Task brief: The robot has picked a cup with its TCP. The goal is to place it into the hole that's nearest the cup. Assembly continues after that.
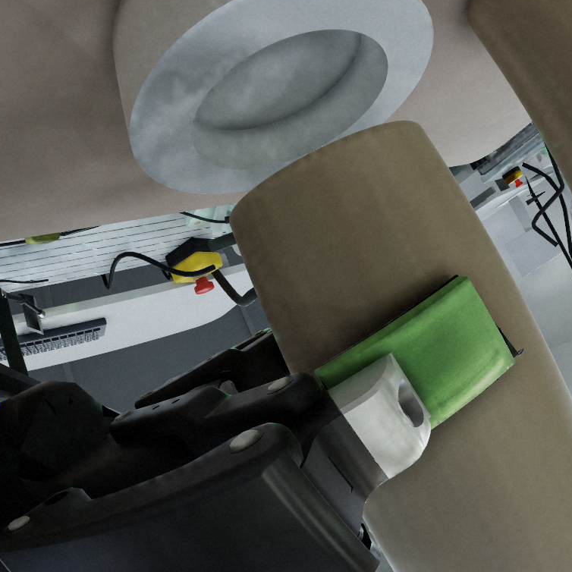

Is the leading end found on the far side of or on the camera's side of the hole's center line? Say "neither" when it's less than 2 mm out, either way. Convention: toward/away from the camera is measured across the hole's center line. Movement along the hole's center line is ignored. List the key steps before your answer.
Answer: Leading end at (324, 173), hole at (294, 110)
Gap along the axis ≈ 23.3 mm
Pushed straight in, it lands at (294, 115)
Its miss has a component of 4.3 px away from the camera
Scale that way ≈ 1.52 px/mm
Offset = 4.3 / 1.52 = 2.8 mm
=> Far side
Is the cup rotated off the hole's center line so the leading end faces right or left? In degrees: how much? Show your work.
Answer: Leading end at (324, 173)
50 mm back along its center line: (397, 316)
If it were straight, that would be at (398, 320)
The difference has a component of 0.7 px right
At about 3.39 px/mm, that's 0.7 / 3.39 = 0.2 mm
Its rear end leans asin(0.2 / 50) = 0° that way
=> 0 deg
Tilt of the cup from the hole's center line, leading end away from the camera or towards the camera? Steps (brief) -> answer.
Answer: If it were straight, the cup would be seen about 69° from end-on
It's seen about 79° from end-on
Its rear end leans 79 - 69 = 10° away from the camera, so its leading end points towards the camera
=> Towards
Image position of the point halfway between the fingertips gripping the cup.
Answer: (442, 289)
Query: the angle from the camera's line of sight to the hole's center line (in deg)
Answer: 59 deg
